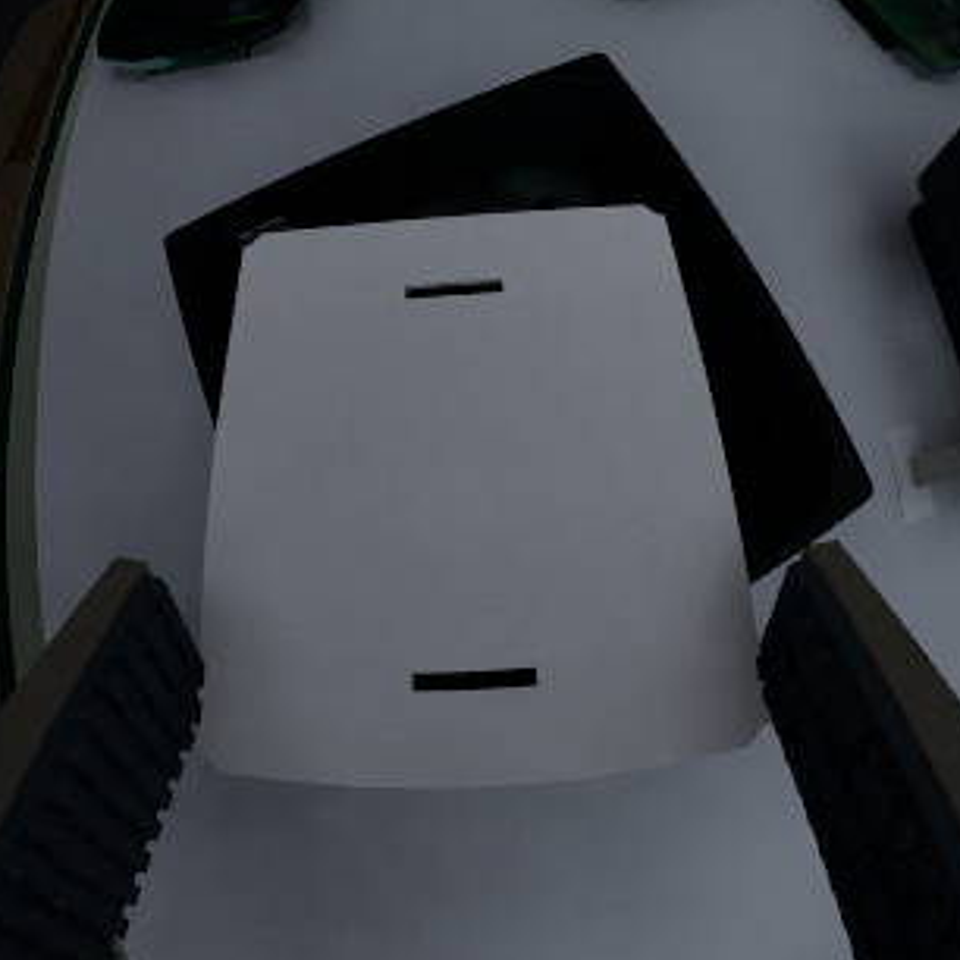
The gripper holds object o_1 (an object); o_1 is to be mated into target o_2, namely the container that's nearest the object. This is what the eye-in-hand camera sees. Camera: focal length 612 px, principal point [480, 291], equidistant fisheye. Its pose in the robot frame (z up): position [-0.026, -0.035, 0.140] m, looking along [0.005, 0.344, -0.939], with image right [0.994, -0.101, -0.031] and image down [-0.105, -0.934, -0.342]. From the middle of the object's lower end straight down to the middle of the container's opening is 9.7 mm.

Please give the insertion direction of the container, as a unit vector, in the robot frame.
[0.00, 0.00, -1.00]

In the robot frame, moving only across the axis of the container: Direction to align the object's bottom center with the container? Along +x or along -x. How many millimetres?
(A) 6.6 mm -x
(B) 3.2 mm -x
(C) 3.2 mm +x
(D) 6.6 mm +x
D

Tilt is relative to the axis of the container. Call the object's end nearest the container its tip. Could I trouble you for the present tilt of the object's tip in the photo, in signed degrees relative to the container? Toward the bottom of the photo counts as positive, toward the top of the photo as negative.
+13°

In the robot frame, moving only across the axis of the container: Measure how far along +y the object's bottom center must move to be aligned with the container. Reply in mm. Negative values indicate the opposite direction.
14.5

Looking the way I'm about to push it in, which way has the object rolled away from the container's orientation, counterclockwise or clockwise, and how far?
Clockwise, 22°.

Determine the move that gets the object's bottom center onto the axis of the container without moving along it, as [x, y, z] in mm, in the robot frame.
[6.6, 14.5, 0.0]

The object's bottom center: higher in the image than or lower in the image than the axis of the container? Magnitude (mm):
lower, 15.1 mm

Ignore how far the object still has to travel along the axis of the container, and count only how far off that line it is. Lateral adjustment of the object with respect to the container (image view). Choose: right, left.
Right

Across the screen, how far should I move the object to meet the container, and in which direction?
5.1 mm to the right

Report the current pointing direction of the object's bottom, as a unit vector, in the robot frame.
[-0.01, -0.23, -0.97]
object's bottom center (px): [462, 469]
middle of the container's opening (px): [502, 368]
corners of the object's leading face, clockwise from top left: [244, 274], [667, 243], [760, 691], [203, 719]
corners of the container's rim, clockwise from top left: [172, 241], [599, 59], [864, 489], [369, 752]
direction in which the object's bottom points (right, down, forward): [0.04, 0.55, 0.84]
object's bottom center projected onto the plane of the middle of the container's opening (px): [466, 473]
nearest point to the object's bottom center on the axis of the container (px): [502, 351]
